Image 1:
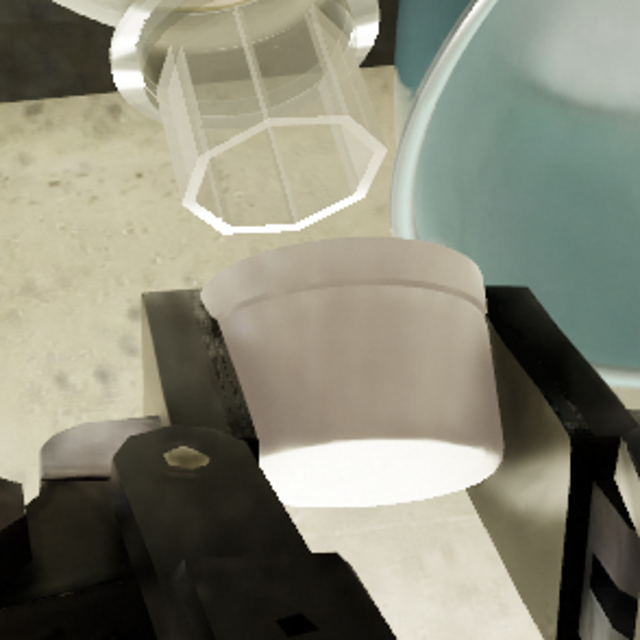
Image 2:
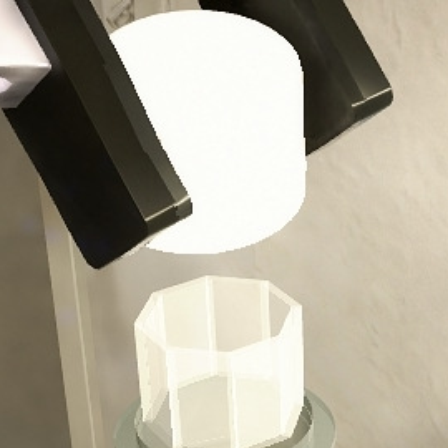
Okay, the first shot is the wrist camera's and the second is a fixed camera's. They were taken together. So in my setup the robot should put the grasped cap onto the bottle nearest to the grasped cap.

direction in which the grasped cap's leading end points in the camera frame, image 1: [-0.01, -0.89, 0.45]
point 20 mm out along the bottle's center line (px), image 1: (327, 329)

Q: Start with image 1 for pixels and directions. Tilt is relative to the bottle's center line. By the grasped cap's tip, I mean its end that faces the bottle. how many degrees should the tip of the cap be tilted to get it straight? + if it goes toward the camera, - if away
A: -7°

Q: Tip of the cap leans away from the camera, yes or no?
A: No
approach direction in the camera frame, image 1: [-0.13, -0.80, 0.58]
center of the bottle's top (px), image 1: (283, 177)
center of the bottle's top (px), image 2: (217, 314)
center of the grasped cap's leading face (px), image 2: (199, 187)
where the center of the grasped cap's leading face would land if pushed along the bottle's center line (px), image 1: (298, 154)
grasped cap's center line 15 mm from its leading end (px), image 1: (353, 429)
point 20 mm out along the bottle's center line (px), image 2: (211, 185)

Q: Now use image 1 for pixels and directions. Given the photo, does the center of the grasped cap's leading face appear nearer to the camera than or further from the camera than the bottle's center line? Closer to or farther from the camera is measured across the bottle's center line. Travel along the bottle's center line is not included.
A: nearer

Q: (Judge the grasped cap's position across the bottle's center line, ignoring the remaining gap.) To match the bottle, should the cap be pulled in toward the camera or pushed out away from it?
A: Pushed out
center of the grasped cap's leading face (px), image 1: (338, 290)
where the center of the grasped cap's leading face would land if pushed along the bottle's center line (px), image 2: (205, 300)

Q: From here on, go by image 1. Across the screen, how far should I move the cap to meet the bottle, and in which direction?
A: 2.3 mm to the left
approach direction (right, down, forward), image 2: [0.00, 0.84, 0.55]
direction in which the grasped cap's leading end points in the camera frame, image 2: [-0.02, 0.71, 0.71]
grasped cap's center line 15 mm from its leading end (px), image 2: (194, 95)

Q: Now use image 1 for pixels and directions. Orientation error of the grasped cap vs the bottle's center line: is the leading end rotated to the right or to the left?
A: right

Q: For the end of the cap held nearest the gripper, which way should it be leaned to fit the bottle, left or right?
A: right
